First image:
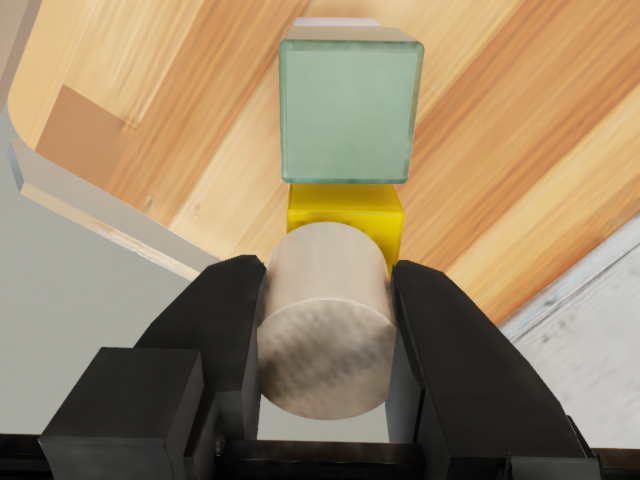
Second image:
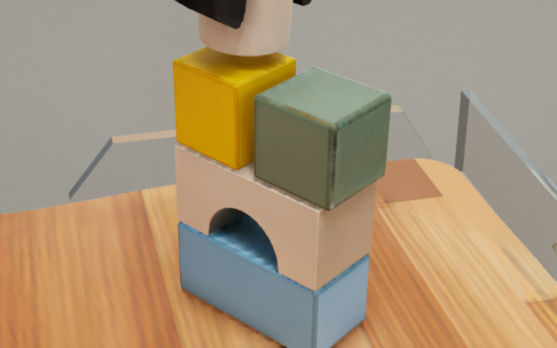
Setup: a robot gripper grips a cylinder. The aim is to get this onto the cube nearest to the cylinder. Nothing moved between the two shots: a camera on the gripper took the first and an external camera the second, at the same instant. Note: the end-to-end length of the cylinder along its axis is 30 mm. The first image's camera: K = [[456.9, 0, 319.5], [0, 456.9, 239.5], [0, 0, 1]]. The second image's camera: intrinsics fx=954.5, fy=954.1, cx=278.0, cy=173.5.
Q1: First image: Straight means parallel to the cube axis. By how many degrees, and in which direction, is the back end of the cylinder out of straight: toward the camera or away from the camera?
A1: 4°, toward the camera

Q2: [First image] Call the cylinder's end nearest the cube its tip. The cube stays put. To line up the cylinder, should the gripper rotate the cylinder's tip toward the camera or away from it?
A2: Rotate the tip 4° toward the camera.

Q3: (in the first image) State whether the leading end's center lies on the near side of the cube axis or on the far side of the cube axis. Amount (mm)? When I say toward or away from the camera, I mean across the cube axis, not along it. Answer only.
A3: Near side, 0.4 mm
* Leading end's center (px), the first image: (326,275)
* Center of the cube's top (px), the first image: (342,262)
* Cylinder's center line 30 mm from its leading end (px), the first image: (326,365)
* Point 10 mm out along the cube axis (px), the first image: (344,286)
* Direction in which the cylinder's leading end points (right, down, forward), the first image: [0.01, -0.46, 0.89]
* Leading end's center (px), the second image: (243,37)
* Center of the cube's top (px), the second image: (234,58)
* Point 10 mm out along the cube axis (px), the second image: (234,28)
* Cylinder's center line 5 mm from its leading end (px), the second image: (244,22)
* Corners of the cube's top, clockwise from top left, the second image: (170,58), (233,34), (298,57), (235,85)
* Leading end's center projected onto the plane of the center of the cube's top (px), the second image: (243,54)
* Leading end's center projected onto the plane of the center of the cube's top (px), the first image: (325,262)
